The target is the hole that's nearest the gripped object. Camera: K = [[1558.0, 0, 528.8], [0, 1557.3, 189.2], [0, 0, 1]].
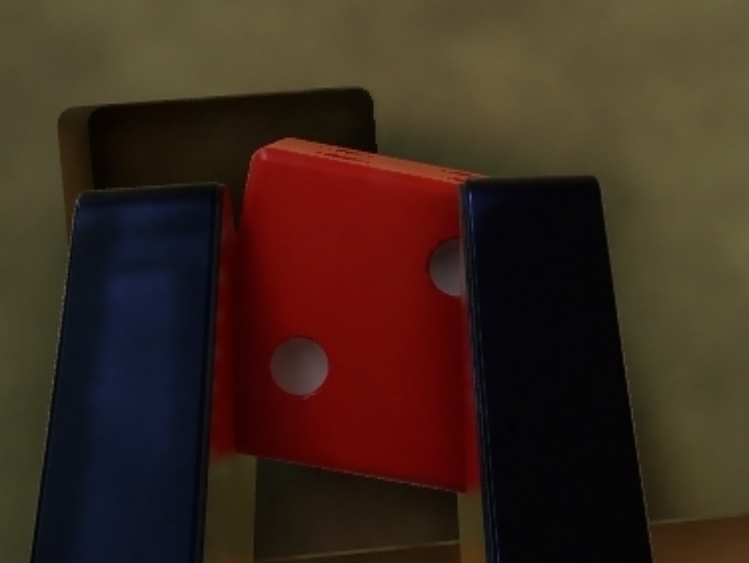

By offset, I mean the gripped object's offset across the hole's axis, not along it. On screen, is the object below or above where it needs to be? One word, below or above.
below

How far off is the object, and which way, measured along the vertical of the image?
1.9 mm toward the bottom

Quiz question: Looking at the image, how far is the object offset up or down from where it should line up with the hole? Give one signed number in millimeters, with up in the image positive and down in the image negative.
-1.9 mm

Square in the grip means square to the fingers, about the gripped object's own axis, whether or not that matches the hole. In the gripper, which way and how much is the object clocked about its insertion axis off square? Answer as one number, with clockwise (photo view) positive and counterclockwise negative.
12°

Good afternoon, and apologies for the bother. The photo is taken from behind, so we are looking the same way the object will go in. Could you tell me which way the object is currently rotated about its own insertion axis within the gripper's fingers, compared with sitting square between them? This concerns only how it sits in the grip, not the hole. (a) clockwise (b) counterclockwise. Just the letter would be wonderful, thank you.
a

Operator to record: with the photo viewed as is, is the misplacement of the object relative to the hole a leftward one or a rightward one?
Rightward

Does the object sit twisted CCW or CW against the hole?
It sits twisted 16° CW.

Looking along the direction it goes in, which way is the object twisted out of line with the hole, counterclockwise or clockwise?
It's twisted 16° clockwise out of line.

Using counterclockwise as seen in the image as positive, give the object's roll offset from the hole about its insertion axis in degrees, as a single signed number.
-16
